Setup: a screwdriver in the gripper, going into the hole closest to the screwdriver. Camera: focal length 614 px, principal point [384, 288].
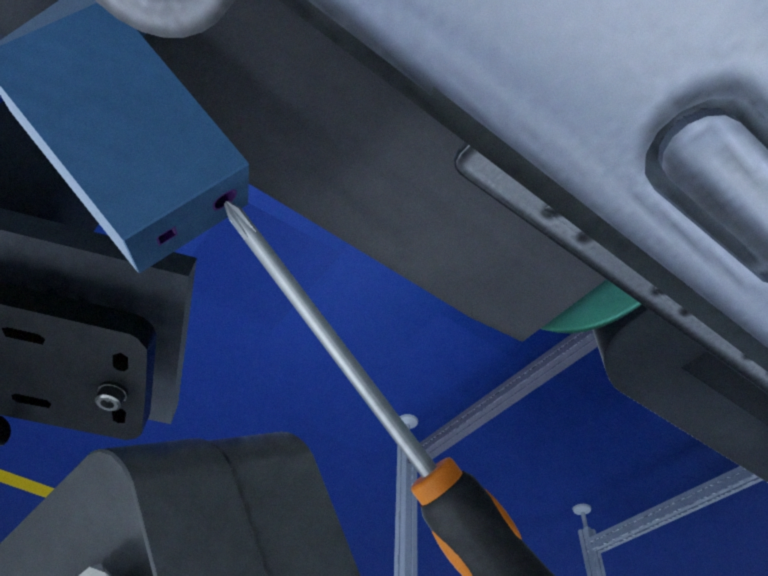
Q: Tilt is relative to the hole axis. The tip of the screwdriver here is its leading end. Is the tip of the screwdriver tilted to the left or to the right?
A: The tip is tilted to the right.
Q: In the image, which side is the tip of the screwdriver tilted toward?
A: Right
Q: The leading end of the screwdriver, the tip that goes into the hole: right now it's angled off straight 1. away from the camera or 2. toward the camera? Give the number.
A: 1
